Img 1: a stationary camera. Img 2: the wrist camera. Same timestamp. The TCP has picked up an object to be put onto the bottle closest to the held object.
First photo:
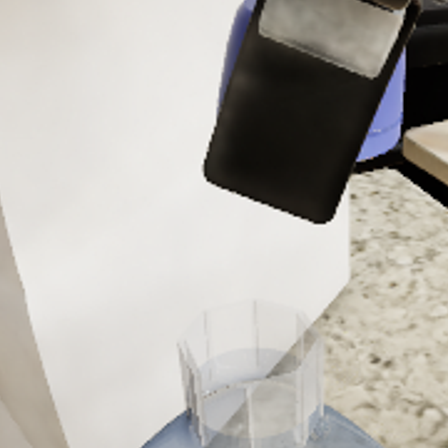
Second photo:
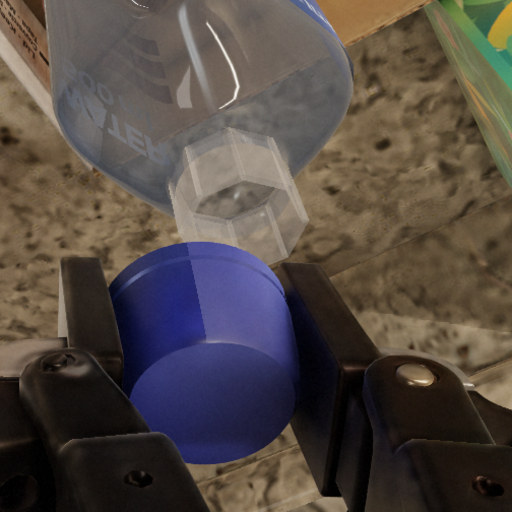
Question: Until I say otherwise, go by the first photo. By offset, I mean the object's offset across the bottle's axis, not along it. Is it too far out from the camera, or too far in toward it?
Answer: Too far out from the camera, 15 mm.

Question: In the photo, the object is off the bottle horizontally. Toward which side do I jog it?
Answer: The left side

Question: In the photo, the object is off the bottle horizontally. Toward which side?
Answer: The right side

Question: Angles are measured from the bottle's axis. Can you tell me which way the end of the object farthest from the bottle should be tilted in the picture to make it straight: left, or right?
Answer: Left
